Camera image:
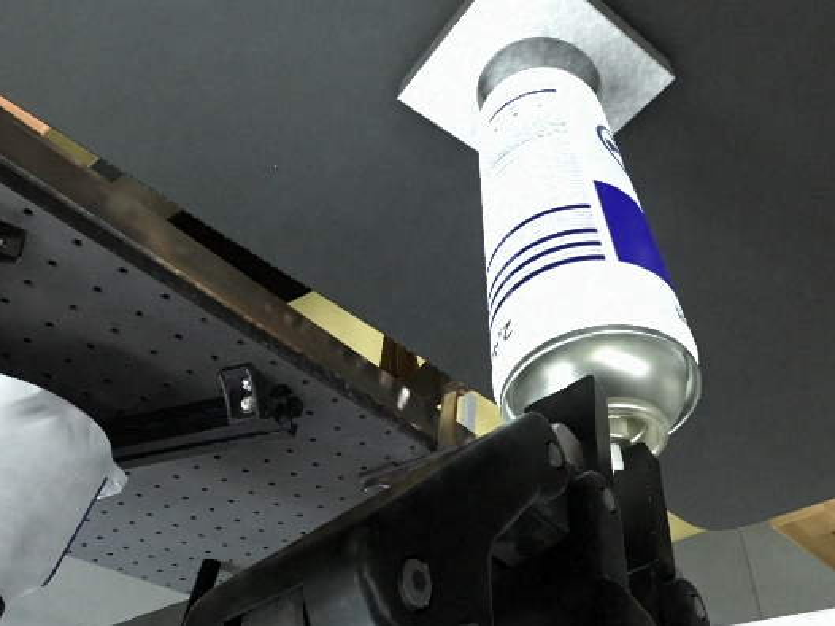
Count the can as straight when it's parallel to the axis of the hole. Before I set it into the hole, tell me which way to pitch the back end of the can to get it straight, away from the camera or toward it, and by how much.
Away from the camera by 5°

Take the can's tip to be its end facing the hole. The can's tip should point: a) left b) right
b
